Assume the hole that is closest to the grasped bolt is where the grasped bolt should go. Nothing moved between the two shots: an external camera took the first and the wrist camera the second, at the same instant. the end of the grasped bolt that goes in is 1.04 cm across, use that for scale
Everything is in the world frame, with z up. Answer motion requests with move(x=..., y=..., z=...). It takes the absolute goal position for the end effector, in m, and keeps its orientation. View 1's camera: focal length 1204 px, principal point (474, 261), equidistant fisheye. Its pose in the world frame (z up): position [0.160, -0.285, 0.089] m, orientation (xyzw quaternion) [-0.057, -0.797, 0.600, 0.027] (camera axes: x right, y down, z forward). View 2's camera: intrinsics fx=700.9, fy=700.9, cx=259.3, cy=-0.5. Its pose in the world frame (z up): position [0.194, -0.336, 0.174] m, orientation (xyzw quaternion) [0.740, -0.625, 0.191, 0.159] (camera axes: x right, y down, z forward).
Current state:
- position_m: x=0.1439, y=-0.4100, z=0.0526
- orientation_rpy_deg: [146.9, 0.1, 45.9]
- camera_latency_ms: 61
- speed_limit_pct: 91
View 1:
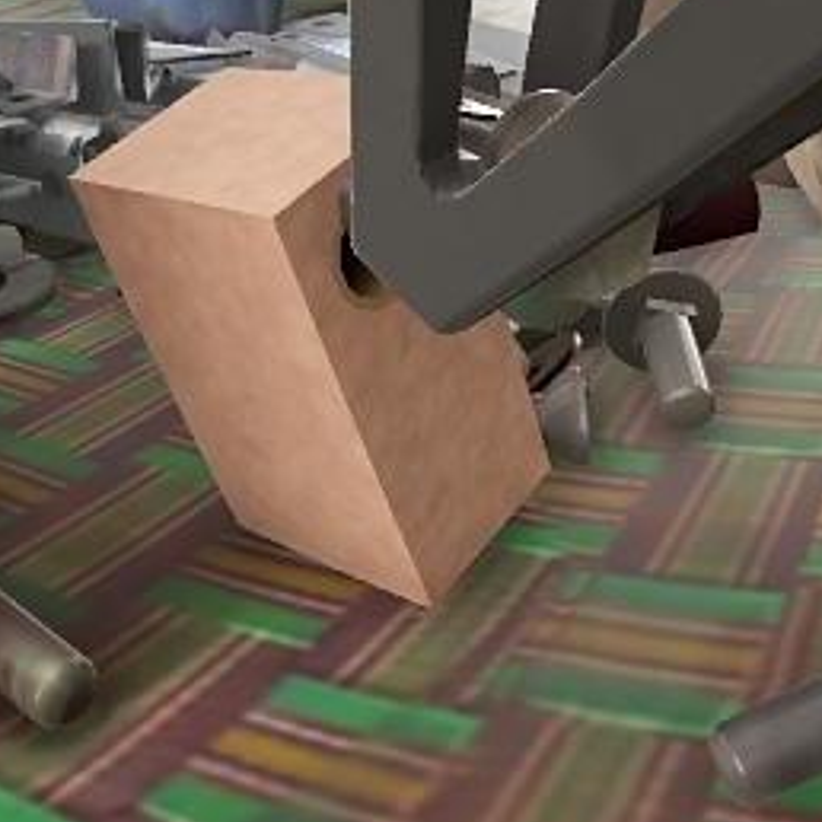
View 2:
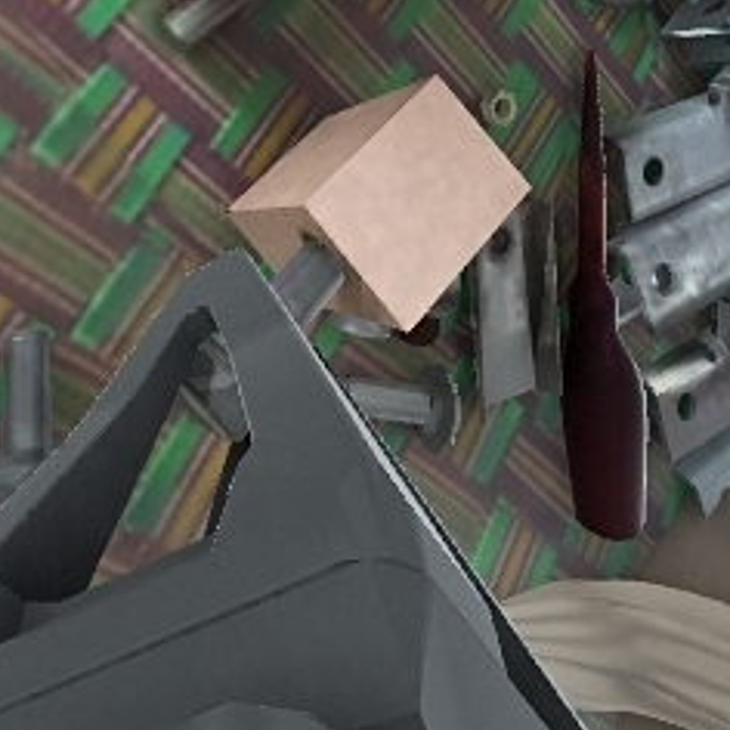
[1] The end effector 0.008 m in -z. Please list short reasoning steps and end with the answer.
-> Now at x=0.1439, y=-0.4100, z=0.0526
Move by x=0.0000, y=0.0000, z=-0.0080
x: 0.1439 + 0.0000 = 0.1439
y: -0.4100 + 0.0000 = -0.4100
z: 0.0526 - 0.0080 = 0.0446
Answer: move(x=0.1439, y=-0.4100, z=0.0446)
